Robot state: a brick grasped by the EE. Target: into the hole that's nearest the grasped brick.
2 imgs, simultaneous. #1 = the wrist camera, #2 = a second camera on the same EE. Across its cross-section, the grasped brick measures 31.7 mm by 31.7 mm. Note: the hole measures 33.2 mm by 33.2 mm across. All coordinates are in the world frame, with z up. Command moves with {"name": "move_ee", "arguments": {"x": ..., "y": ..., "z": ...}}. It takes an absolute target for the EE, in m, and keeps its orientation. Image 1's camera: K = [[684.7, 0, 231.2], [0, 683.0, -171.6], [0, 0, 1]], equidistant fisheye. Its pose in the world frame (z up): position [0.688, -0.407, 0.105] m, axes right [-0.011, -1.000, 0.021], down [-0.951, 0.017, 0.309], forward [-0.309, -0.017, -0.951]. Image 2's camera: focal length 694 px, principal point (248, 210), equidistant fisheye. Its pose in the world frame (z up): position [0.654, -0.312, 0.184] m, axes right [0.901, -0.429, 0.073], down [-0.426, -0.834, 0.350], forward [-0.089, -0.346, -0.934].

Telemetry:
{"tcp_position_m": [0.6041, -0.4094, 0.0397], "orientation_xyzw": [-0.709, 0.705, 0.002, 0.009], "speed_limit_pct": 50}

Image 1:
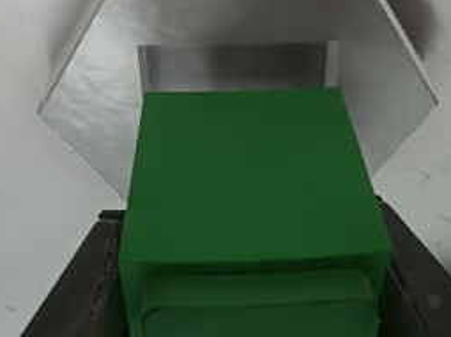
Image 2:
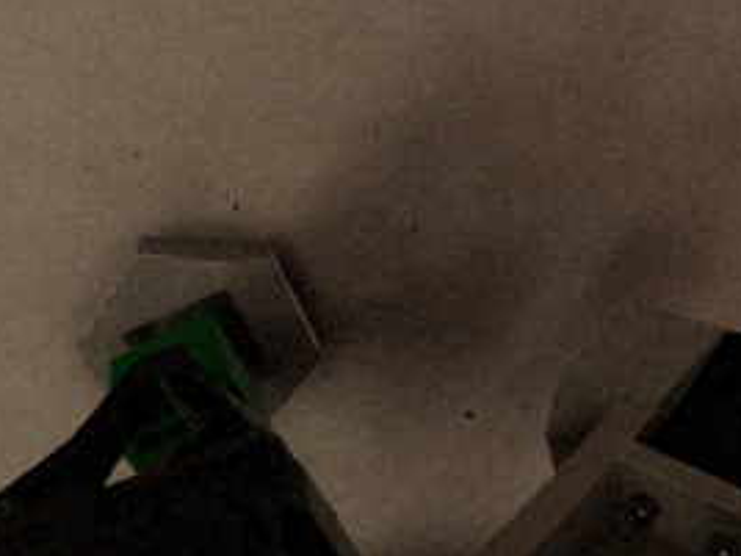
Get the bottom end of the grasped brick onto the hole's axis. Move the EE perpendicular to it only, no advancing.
{"name": "move_ee", "arguments": {"x": 0.6087, "y": -0.4090, "z": 0.0397}}
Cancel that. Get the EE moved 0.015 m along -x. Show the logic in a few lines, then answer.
Now at [0.6041, -0.4094, 0.0397]
Move by [-0.0150, 0.0000, 0.0000]
x: 0.6041 - 0.0150 = 0.5891
y: -0.4094 + 0.0000 = -0.4094
z: 0.0397 + 0.0000 = 0.0397
Final answer: {"name": "move_ee", "arguments": {"x": 0.5891, "y": -0.4094, "z": 0.0397}}
